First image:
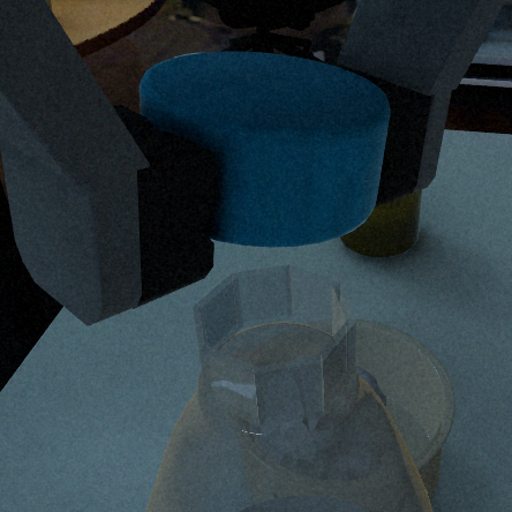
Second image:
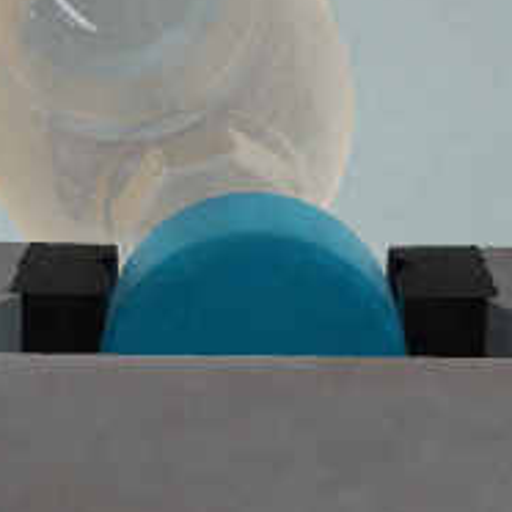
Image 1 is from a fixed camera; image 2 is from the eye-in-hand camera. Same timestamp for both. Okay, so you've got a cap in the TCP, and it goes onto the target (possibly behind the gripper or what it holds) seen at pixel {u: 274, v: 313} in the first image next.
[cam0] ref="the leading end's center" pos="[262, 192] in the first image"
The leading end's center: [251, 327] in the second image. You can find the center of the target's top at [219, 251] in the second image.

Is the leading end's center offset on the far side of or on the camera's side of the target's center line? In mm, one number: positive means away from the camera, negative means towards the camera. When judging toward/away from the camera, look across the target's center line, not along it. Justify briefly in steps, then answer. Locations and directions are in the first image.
The first image: leading end at [262, 192], target at [274, 313]
The second image: leading end at [251, 327], target at [219, 251]
Let g be the gap along the axis, d the offset away from the first image's camera, and s the offset to the right in the first image
s ≈ -0.3 mm
In the first image it looks 16.5 mm out along the axis: 0.75 g + 0.66 d = 16.5
In the second image it looks 0.4 mm across the axis (right is positive): -0.86 d - 0.51 s = 0.4
Solving: g = 22.3 mm, d = -0.3 mm
So: -0.3
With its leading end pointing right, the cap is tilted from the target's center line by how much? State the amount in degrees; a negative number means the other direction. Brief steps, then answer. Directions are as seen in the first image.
Leading end at [262, 192]
10 mm back along its center line: [266, 122]
If it were straight, that would be at [257, 124]
The difference has a component of 9.8 px right
At about 7.92 px/mm, that's 9.8 / 7.92 = 1.2 mm
Its back end leans asin(1.2 / 10) = 7° that way, so its leading end points left
So: -7
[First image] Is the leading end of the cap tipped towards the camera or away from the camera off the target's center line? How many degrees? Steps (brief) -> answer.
Leading end at [262, 192]
10 mm back along its center line: [266, 122]
If it were straight, that would be at [257, 124]
The difference has a component of 2.6 px away from the camera
At about 3.44 px/mm, that's 2.6 / 3.44 = 0.8 mm
Its back end leans asin(0.8 / 10) = 5° that way, so its leading end points towards the camera
So: Towards, 5 degrees
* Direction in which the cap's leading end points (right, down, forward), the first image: [-0.13, 0.85, 0.51]
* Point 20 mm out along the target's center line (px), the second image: [244, 318]
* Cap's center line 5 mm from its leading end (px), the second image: [252, 346]
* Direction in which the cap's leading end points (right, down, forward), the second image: [-0.01, -0.12, 0.99]
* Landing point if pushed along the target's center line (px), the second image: [223, 251]
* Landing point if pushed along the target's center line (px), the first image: [272, 315]
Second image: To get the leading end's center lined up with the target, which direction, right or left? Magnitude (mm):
Left, 0.4 mm
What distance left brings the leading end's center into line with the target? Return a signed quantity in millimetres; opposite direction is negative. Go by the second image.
+0.4
